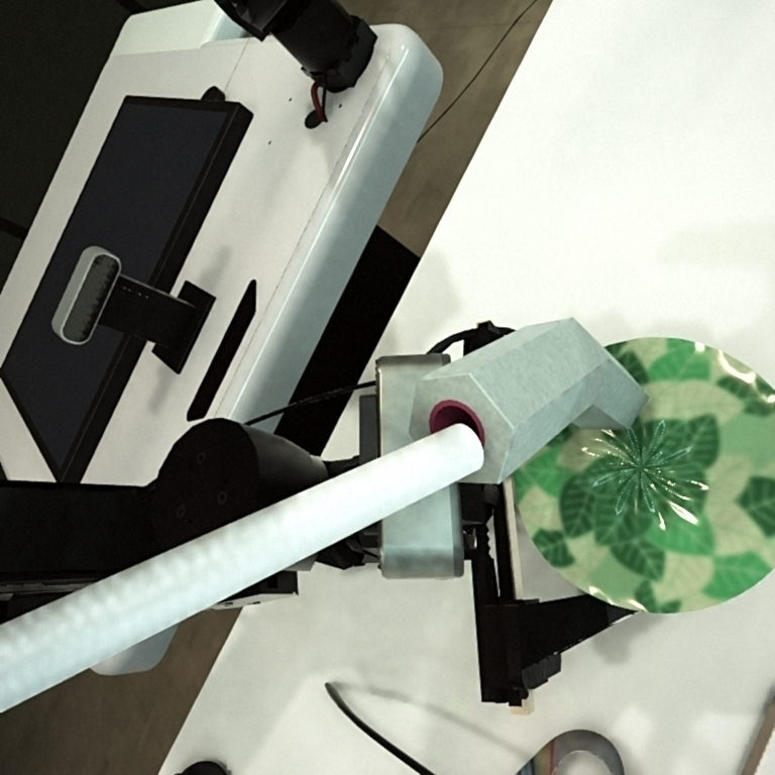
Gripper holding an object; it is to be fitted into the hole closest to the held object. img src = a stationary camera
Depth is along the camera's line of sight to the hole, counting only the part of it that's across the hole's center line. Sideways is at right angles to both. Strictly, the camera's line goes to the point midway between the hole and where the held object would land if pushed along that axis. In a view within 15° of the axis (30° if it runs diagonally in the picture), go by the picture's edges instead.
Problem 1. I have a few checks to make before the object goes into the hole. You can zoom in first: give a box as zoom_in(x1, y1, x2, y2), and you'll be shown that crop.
zoom_in(300, 340, 550, 590)
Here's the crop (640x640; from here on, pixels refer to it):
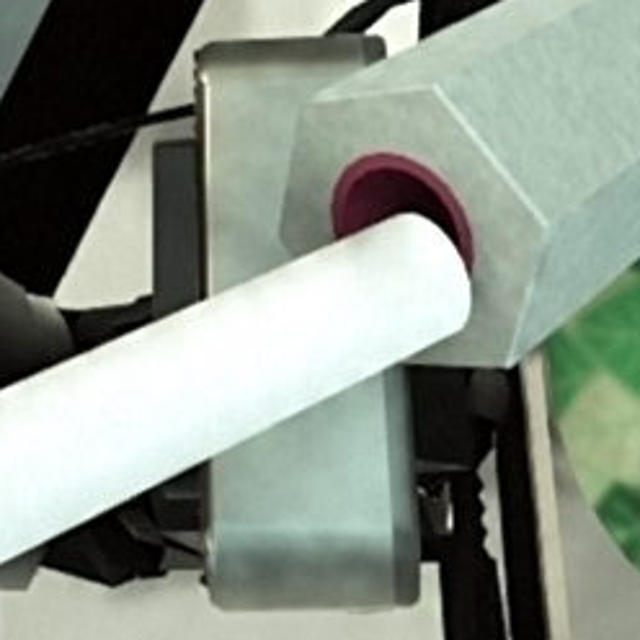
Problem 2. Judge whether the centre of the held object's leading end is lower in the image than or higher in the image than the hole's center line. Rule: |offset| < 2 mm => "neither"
Lower
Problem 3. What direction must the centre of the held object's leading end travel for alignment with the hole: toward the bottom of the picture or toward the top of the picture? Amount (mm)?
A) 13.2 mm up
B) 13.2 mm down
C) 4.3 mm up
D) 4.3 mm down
C
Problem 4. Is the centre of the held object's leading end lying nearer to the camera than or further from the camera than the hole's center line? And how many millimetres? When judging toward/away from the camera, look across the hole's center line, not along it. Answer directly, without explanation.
Nearer, 3.1 mm
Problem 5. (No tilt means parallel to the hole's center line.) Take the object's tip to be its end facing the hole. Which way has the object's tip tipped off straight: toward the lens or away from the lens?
Toward the lens, by 13°.
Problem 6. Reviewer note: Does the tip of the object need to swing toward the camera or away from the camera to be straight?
The tip needs to swing 13° away from the camera.
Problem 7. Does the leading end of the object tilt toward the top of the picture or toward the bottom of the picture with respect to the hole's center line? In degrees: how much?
Down, 8 deg
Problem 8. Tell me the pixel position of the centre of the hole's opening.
(399,232)
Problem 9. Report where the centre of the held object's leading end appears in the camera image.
(425,274)
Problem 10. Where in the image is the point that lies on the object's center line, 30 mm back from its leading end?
(139,409)
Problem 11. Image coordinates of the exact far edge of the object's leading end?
(395,295)
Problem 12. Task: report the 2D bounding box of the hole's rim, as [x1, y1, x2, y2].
[343, 167, 459, 296]
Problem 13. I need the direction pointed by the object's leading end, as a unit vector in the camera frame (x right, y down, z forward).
[0.81, -0.30, 0.50]
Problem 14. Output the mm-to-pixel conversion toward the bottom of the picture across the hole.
10.9
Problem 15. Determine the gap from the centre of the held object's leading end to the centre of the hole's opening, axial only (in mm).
3.9 mm
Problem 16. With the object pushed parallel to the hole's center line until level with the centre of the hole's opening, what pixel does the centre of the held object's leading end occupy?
(448,257)
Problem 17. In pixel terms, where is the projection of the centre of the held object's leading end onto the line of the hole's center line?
(376,248)
